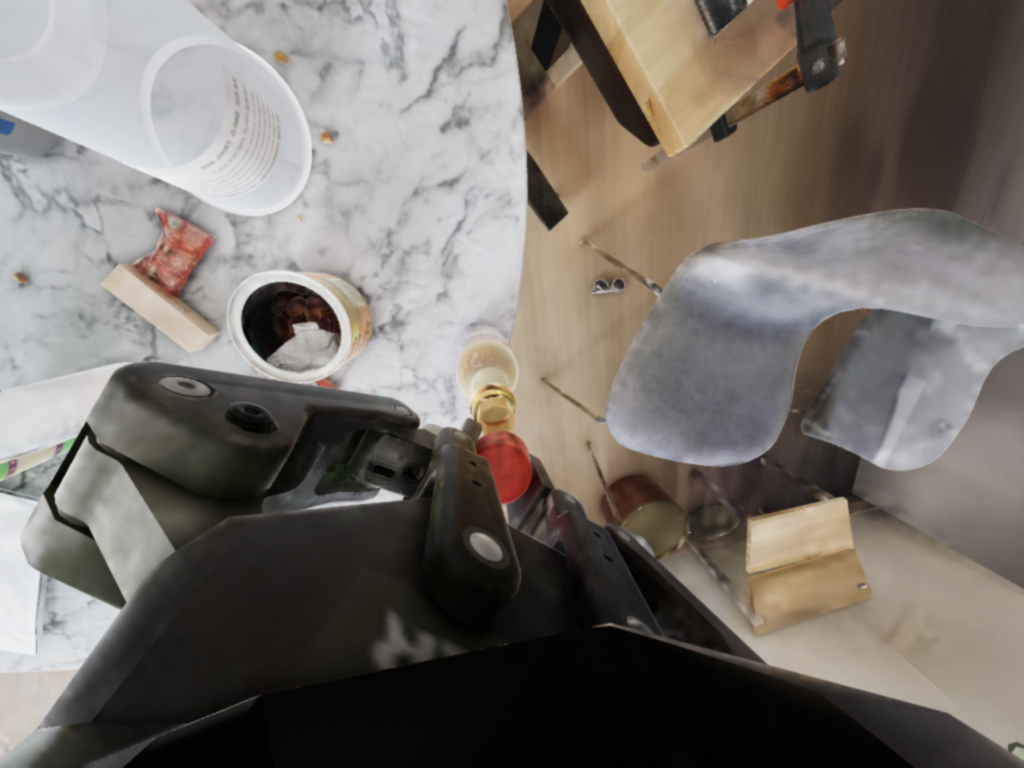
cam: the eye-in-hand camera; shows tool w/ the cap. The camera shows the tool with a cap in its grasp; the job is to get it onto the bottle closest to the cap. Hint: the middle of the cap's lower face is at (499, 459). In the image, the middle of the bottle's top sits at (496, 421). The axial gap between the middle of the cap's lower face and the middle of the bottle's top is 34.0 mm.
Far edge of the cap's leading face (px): (504, 486)
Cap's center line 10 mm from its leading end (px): (499, 471)
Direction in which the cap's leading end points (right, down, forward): [-0.04, -0.21, 0.98]
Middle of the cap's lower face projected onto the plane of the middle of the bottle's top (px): (493, 423)
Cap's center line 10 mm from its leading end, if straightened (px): (502, 473)

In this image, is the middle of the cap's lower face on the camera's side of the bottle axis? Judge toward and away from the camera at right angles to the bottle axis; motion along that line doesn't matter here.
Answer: No

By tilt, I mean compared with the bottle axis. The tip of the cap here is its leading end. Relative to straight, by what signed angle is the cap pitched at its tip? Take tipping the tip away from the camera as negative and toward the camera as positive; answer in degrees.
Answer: -7°

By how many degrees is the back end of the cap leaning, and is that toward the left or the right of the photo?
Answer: 4°, toward the left.

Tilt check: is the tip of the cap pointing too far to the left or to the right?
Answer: right
